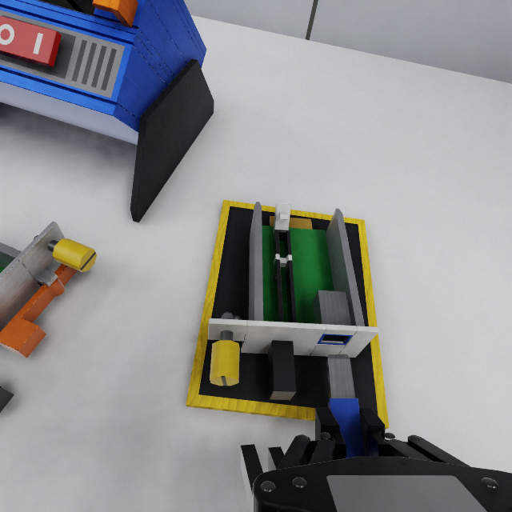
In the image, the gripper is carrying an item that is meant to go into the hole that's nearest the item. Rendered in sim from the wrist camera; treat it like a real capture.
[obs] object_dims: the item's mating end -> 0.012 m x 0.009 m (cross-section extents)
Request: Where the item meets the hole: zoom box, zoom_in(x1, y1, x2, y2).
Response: zoom_in(260, 330, 400, 470)
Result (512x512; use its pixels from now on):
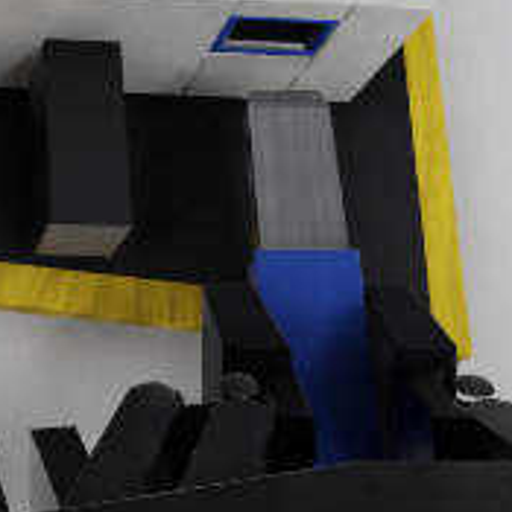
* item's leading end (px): [283, 97]
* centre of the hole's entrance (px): [273, 37]
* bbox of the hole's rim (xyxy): [221, 21, 327, 52]
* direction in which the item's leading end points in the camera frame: [0.01, -0.83, 0.55]
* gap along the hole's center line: 9.4 mm
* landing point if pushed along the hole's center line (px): [274, 38]

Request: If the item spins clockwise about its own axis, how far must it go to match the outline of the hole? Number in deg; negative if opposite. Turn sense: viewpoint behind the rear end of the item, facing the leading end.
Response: +13

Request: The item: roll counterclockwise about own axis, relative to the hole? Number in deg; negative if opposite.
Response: +13

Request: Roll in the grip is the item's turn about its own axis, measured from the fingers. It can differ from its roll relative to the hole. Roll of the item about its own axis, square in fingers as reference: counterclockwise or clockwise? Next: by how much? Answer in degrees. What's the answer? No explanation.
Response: counterclockwise, 6 degrees

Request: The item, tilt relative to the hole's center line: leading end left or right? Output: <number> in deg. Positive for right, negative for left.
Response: +1
